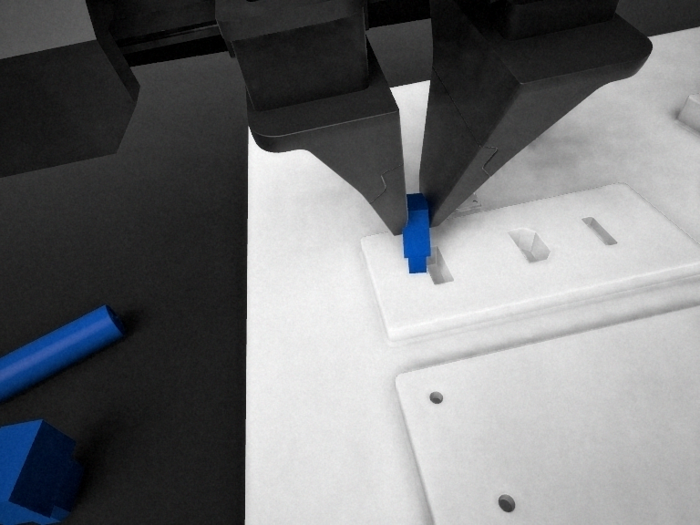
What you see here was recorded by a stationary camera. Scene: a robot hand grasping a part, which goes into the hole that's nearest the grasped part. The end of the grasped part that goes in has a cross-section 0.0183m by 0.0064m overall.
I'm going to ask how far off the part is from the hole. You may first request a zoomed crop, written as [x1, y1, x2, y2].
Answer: [340, 180, 490, 330]
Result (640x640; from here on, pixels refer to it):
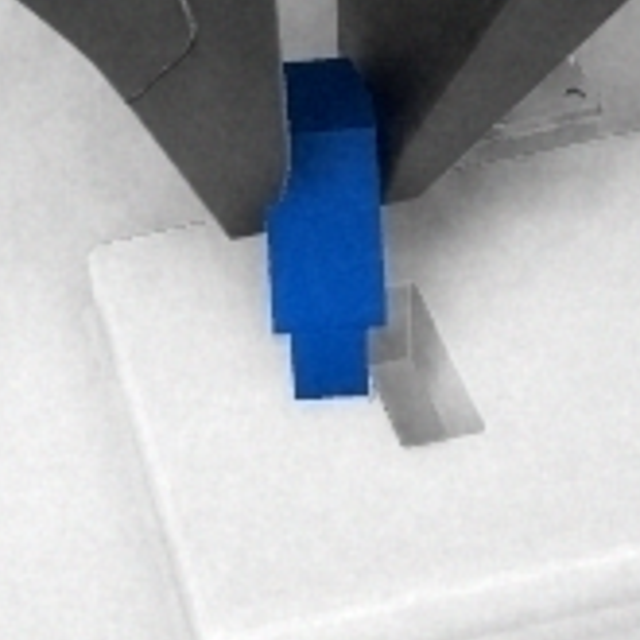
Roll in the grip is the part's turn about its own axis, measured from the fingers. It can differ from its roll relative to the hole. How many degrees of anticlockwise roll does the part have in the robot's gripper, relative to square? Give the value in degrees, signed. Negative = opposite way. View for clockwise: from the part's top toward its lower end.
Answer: -12
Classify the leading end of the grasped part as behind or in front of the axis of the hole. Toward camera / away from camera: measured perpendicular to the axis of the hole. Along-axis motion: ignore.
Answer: Behind
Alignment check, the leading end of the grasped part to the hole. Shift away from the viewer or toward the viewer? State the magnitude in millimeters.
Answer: Toward, 3.8 mm
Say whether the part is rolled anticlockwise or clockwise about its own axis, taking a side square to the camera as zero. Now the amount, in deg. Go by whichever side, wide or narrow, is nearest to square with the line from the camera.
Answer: Anticlockwise, 2 deg
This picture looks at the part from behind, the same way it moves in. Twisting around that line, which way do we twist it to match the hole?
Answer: Counterclockwise.
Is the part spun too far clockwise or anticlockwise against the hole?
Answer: clockwise
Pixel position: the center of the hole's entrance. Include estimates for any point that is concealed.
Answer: (408, 360)
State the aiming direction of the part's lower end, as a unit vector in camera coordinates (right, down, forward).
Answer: [0.14, 0.70, 0.70]
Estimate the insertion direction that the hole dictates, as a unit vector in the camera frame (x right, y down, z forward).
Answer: [0.12, 0.70, 0.70]
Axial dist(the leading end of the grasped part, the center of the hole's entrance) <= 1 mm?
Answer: Yes
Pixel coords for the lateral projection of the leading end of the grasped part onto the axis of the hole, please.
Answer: (408, 356)
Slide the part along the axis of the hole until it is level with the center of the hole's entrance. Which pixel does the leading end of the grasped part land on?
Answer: (324, 329)
